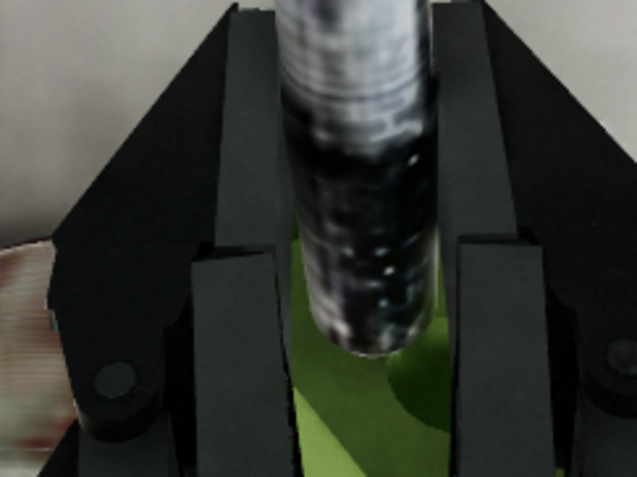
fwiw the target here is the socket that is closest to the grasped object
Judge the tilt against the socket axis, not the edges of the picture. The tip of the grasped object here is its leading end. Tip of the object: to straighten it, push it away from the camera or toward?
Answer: Toward

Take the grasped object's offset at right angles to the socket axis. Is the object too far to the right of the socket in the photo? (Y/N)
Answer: N

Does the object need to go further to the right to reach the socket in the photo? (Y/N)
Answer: Y

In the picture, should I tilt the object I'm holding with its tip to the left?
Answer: Yes

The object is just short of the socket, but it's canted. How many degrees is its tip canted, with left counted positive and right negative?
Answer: -8°
